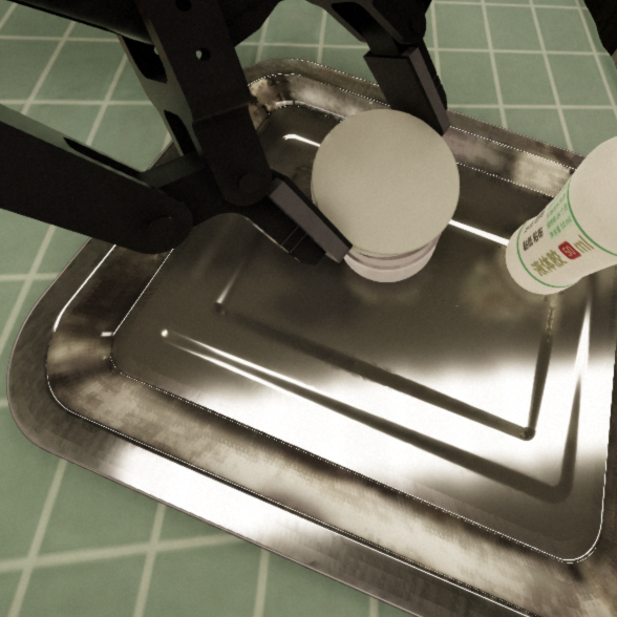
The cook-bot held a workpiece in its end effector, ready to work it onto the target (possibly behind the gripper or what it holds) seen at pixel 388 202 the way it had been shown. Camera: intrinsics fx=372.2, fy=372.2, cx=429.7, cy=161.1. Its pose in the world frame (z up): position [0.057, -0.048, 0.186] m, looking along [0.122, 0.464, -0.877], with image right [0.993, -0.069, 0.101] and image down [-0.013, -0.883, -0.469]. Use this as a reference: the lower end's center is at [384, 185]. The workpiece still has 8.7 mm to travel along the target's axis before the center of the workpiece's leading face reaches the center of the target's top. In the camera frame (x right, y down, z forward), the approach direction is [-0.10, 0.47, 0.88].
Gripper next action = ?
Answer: Swing the workpiece's tail end 12 degrees to the left and 11 degrees further from the camera, pivoting on its lower end. Move the workpiece 3.6 mm nearer to the camera. Then guide it straight on.

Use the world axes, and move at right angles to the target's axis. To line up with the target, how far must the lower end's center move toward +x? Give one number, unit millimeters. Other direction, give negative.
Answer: +1.6

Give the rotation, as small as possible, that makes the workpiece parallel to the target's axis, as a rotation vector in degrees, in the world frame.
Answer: [-11, -12, 0]

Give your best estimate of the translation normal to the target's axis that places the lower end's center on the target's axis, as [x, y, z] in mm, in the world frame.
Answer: [1.6, -3.6, 0.0]
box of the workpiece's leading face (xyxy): [311, 120, 449, 256]
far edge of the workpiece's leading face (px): [386, 121]
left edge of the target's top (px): [329, 203]
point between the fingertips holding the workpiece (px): [379, 176]
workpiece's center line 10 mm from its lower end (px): [389, 178]
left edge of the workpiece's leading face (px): [310, 182]
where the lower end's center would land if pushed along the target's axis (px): [384, 194]
